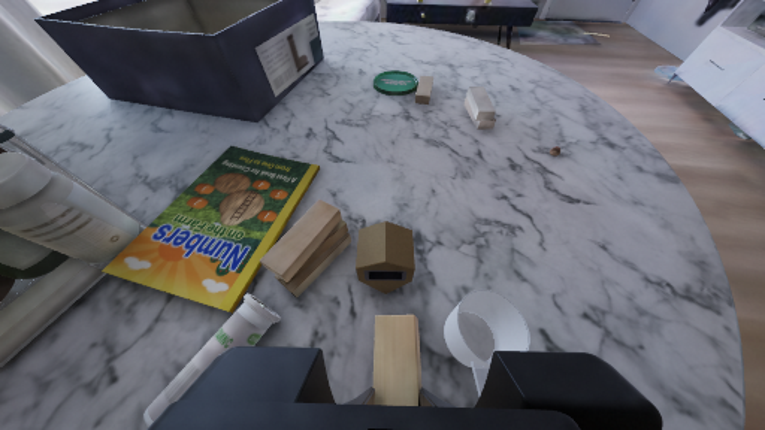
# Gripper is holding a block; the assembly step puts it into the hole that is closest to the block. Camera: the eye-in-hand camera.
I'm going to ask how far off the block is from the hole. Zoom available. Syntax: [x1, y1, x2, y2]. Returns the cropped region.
[270, 180, 520, 430]
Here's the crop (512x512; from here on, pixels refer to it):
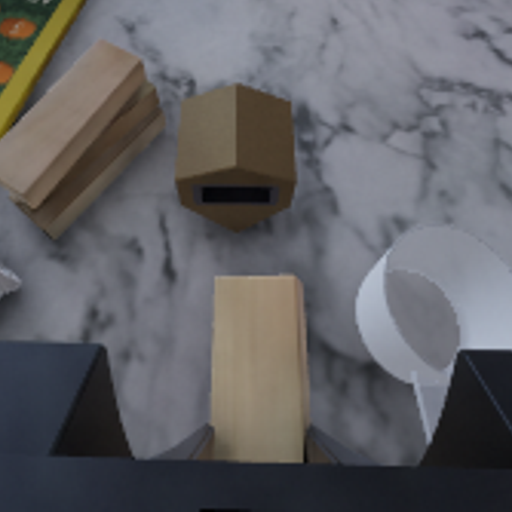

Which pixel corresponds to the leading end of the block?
[259, 279]

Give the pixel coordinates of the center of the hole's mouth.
[235, 195]

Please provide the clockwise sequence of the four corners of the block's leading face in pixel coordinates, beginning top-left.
[214, 276], [296, 274], [303, 282], [227, 283]

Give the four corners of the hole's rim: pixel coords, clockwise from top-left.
[199, 186], [271, 187], [269, 203], [202, 202]

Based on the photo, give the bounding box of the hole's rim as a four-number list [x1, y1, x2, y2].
[199, 186, 271, 203]

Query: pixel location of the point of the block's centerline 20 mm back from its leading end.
[260, 354]

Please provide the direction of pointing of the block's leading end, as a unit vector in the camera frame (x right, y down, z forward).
[0.02, -0.85, 0.52]

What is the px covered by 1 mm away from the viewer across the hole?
1.0

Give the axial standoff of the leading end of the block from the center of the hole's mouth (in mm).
32 mm

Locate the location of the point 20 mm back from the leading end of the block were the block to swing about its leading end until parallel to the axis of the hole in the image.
[261, 353]

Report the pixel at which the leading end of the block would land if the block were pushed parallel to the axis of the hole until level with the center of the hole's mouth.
[257, 181]

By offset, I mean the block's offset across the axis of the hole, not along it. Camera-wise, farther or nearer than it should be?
Nearer

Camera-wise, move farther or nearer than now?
Farther

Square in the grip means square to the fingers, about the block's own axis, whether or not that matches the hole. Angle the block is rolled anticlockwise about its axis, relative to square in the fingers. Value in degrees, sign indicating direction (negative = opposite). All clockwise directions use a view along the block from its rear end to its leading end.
+13

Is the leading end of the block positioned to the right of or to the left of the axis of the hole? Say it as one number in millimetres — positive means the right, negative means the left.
+8

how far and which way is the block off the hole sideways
8 mm right

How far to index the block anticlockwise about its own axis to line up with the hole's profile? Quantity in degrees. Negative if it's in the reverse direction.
-15

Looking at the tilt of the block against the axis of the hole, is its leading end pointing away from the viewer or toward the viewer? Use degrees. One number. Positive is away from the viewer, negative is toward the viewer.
-4

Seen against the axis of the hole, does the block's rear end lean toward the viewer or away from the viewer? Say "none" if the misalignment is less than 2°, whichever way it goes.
Away
